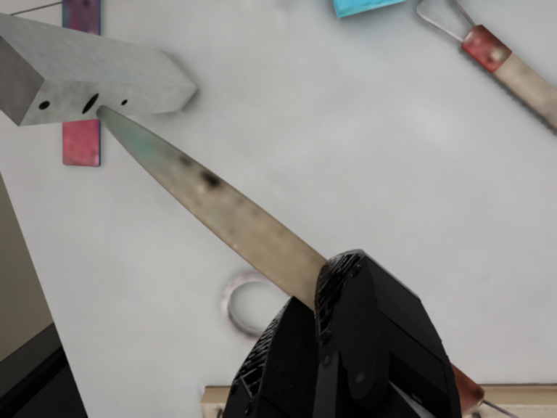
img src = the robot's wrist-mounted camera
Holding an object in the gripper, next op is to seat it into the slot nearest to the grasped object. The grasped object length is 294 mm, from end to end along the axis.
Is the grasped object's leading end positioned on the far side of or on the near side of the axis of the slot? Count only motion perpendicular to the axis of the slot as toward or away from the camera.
Far side
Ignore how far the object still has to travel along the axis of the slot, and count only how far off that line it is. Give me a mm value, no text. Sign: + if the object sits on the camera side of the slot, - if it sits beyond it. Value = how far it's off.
-2.3
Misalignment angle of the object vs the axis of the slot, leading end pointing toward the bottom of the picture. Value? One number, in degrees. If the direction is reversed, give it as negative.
6
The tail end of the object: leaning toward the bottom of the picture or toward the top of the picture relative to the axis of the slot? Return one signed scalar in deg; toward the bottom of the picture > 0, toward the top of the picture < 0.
-6
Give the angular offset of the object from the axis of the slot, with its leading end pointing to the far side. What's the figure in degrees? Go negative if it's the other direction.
1
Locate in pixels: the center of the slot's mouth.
(90, 103)
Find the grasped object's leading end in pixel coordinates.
(98, 109)
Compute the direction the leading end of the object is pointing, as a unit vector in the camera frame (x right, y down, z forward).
[-0.77, -0.63, -0.10]
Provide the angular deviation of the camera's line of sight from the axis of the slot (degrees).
64
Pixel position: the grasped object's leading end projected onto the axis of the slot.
(95, 108)
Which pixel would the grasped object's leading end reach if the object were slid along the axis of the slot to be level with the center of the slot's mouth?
(93, 104)
